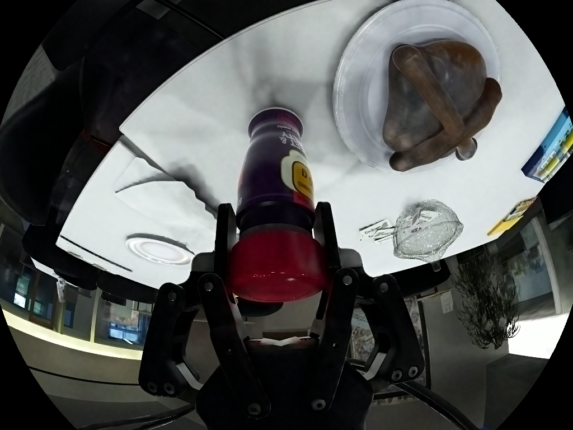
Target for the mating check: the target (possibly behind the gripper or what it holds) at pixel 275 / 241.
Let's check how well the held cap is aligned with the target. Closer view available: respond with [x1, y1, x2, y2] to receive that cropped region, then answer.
[210, 180, 340, 310]
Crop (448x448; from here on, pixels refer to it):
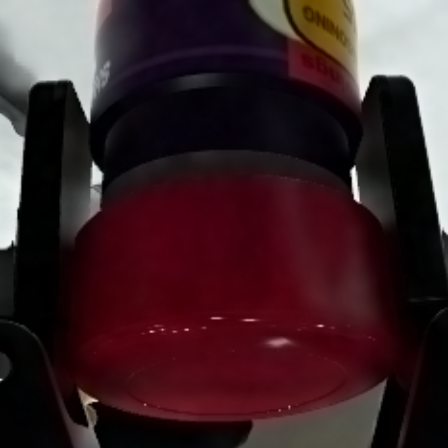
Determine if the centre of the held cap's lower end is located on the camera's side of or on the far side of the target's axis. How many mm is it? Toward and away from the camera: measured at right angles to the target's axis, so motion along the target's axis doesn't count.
far side, 0.5 mm
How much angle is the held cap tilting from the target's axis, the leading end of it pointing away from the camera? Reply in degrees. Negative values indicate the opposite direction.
6
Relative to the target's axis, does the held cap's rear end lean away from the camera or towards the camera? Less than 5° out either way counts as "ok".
towards
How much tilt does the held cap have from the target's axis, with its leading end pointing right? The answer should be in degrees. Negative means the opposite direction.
-2
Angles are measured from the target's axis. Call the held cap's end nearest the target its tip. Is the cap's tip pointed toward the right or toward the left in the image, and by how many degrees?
Toward the left, 2°
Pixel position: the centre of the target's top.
(227, 213)
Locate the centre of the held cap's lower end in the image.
(229, 261)
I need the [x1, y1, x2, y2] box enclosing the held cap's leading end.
[72, 172, 385, 320]
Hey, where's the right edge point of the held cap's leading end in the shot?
(383, 252)
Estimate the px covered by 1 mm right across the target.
6.0
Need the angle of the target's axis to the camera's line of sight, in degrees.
65°
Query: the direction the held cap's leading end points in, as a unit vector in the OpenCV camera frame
[-0.07, -0.78, 0.62]
